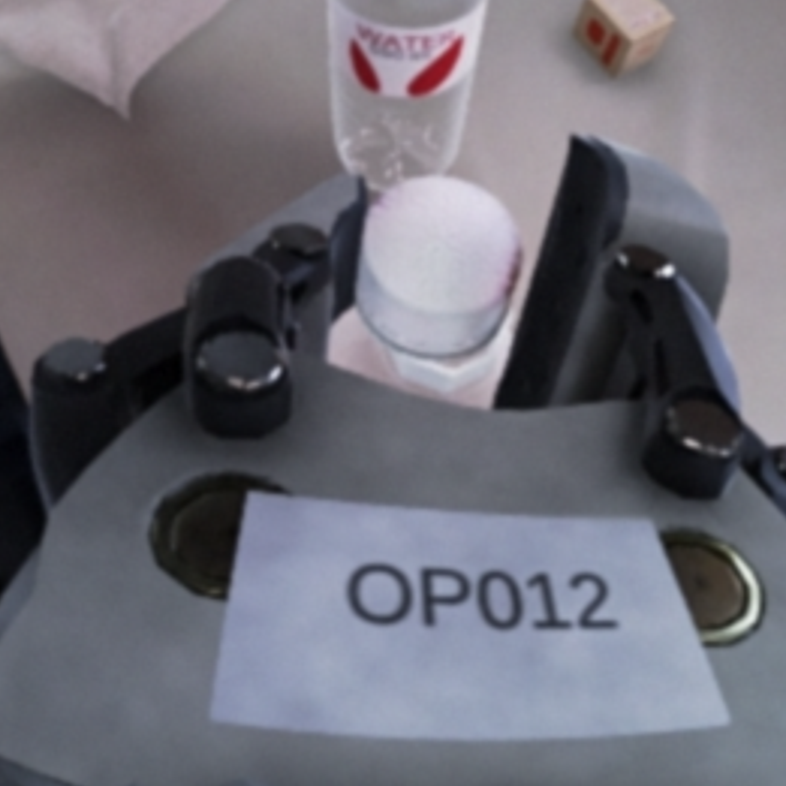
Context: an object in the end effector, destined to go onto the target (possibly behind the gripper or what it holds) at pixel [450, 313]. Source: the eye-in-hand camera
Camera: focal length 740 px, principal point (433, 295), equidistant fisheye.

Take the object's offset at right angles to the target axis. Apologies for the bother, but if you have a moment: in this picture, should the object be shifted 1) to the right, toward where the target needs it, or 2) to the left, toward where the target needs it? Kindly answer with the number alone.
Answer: 1
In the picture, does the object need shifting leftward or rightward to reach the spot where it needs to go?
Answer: It needs shifting rightward.
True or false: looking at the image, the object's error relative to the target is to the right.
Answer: False
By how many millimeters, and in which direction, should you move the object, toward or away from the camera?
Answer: 2.6 mm toward the camera
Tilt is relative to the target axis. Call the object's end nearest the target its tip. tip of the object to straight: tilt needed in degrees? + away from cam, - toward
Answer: +8°
